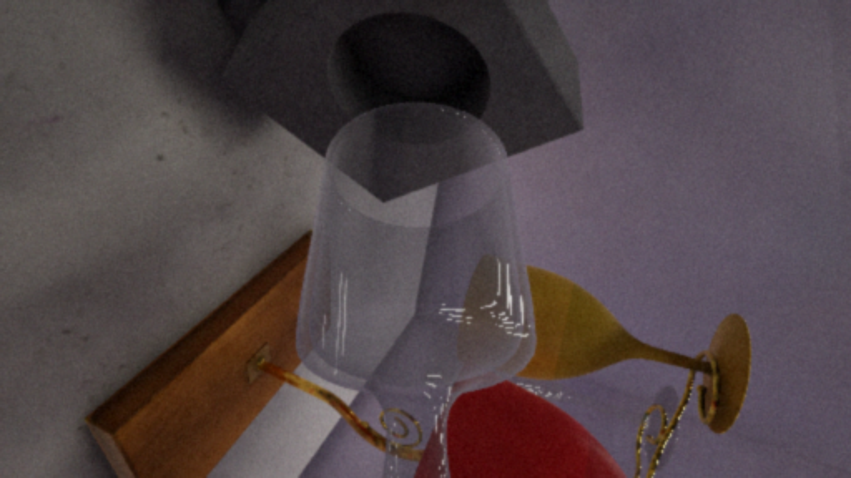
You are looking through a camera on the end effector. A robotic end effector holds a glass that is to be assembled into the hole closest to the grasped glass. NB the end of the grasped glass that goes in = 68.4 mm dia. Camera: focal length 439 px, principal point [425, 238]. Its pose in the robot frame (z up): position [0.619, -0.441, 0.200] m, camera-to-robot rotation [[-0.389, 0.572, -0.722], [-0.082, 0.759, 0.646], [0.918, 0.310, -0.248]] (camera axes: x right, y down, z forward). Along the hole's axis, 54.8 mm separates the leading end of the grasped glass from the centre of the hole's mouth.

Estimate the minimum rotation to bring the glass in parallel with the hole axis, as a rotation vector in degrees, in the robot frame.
[-4, 6, 5]

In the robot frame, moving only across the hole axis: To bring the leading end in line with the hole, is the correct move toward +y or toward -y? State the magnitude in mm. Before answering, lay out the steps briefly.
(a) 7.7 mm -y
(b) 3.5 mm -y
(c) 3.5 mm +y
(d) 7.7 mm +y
Move to the right ≈ -9.2 mm, along [-0.34, 0.09, 0.94]
Move away from the viewer ≈ 9.2 mm, along [-0.30, 0.93, -0.20]
y: -9.2 × 0.09 + 9.2 × 0.93 = 7.7 mm
Answer: d

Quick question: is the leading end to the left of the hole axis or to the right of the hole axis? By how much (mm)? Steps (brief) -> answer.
Leading end at [416, 176], hole at [408, 88]
Gap along the axis ≈ 54.8 mm
Pushed straight in, it lands at [431, 76]
Its miss has a component of 20.6 px to the right
Scale that way ≈ 2.25 px/mm
Offset = 20.6 / 2.25 = 9.2 mm
Answer: right, 9.2 mm

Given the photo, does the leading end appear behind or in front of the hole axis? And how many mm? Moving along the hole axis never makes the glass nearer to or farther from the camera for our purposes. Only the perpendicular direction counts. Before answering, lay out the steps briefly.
Leading end at [416, 176], hole at [408, 88]
Gap along the axis ≈ 54.8 mm
Pushed straight in, it lands at [431, 76]
Its miss has a component of 16.3 px toward the viewer
Scale that way ≈ 1.78 px/mm
Offset = 16.3 / 1.78 = 9.2 mm
Answer: in front, 9.2 mm

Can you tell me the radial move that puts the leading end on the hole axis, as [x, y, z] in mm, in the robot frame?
[0.3, 7.8, -10.4]

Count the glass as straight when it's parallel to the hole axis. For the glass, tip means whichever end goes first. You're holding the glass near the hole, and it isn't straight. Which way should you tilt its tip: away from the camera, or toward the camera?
toward

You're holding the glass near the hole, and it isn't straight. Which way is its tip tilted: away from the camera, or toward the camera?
away

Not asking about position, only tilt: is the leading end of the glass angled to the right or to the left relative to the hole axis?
left

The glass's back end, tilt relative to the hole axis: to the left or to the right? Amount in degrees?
right, 6°
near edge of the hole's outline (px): [418, 14]
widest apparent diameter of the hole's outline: 165 px
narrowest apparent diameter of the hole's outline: 128 px
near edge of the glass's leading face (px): [430, 101]
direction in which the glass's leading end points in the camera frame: [-0.01, -0.82, 0.57]
